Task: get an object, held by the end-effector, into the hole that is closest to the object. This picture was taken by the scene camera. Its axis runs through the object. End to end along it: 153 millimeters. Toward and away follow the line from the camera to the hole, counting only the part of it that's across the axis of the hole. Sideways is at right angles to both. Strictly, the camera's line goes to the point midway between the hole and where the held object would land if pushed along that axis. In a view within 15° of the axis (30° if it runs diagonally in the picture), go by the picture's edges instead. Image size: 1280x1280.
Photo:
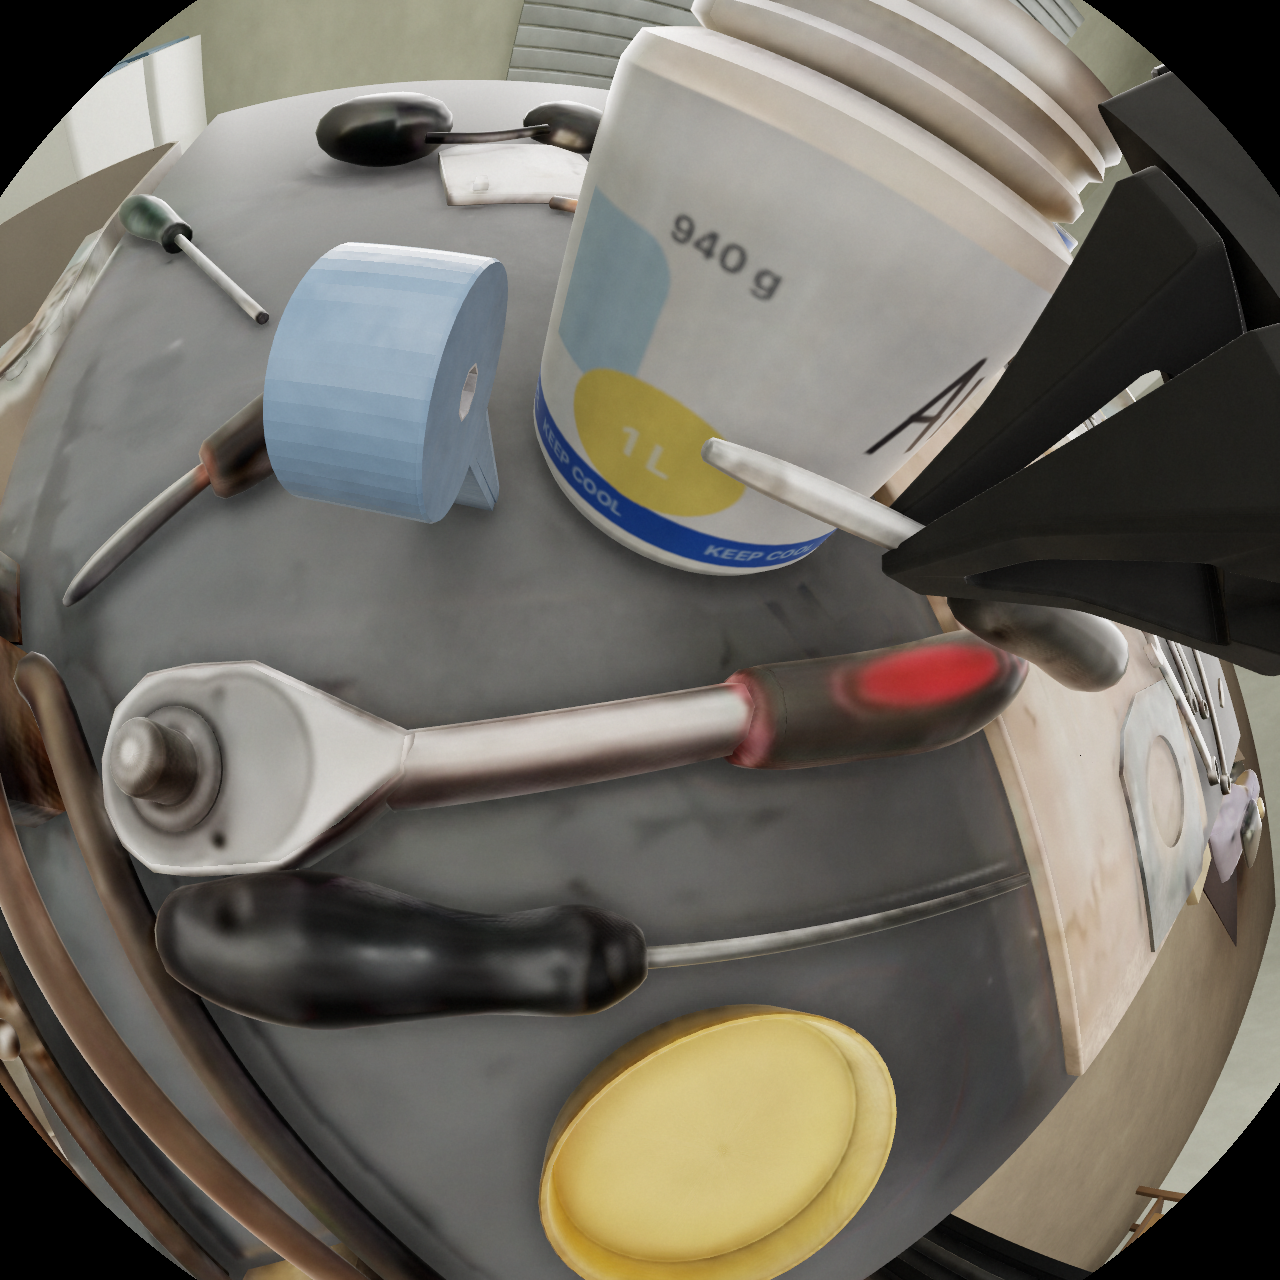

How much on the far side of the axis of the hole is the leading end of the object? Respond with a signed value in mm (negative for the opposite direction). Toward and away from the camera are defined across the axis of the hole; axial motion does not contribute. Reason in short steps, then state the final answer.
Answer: Leading end at [705, 448], hole at [468, 392]
Gap along the axis ≈ 34.6 mm
Pushed straight in, it lands at [466, 388]
Its miss has a component of 3.0 px closer to the camera
Scale that way ≈ 1.46 px/mm
Offset = 3.0 / 1.46 = 2.1 mm
Answer: -2.1
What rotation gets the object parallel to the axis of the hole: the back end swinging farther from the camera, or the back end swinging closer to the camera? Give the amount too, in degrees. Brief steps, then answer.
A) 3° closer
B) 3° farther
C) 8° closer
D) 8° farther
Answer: Leading end at [705, 448]
50 mm back along its center line: [928, 554]
If it were straight, that would be at [960, 546]
The difference has a component of 23.9 px farther from the camera
At about 3.43 px/mm, that's 23.9 / 3.43 = 7.0 mm
Its back end leans asin(7.0 / 50) = 8° that way, so its leading end points closer to the camera
Answer: C
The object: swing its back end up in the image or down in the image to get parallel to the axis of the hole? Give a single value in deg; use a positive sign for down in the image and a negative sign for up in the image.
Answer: -5
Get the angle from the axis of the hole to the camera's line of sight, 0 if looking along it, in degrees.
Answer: 78°
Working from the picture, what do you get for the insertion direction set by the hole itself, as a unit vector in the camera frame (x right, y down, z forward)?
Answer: [-0.96, -0.21, -0.21]
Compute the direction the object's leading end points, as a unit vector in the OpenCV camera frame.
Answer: [-0.91, -0.22, -0.36]
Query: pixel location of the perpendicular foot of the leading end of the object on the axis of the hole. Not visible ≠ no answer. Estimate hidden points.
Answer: [700, 450]
